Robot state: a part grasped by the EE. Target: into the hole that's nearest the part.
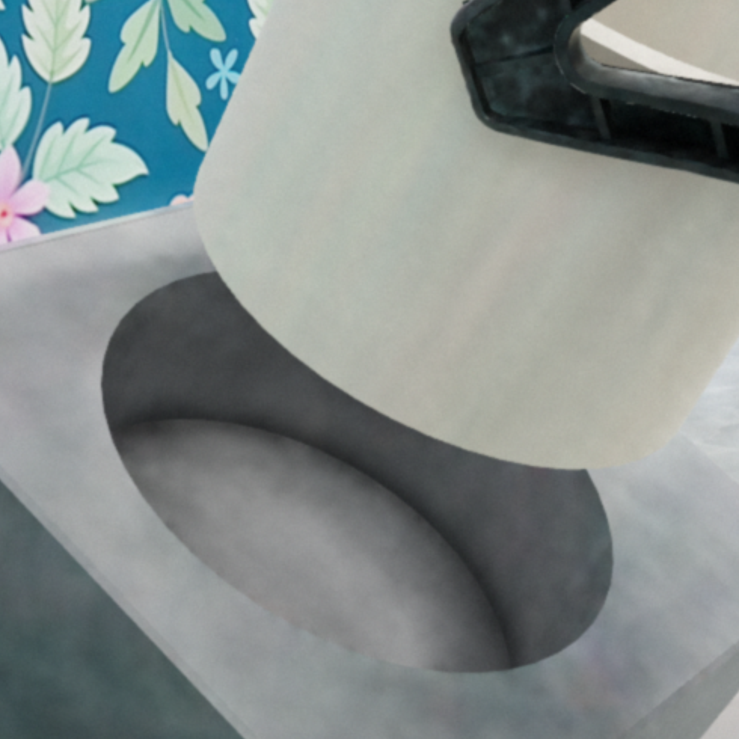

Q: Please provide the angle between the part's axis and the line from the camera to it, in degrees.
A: 61

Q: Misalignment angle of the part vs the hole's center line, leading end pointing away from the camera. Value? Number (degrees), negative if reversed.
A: -1

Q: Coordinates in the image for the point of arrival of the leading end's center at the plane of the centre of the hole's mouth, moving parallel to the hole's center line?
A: (376, 408)

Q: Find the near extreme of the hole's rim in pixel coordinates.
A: (275, 615)

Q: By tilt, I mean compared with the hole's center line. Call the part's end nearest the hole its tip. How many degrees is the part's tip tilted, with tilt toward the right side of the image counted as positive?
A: 2°

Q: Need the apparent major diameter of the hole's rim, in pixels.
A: 561

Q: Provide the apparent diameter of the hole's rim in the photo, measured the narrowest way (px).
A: 330

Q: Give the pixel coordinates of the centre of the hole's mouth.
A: (370, 454)

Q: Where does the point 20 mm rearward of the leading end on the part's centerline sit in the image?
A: (510, 173)

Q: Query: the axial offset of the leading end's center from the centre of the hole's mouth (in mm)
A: 26

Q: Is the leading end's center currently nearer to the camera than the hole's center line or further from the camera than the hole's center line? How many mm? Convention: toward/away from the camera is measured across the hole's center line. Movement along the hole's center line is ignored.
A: 11 mm further

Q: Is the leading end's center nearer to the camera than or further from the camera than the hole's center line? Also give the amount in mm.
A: 11 mm further

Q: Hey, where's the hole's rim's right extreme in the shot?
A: (608, 594)

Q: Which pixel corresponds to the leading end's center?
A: (452, 281)
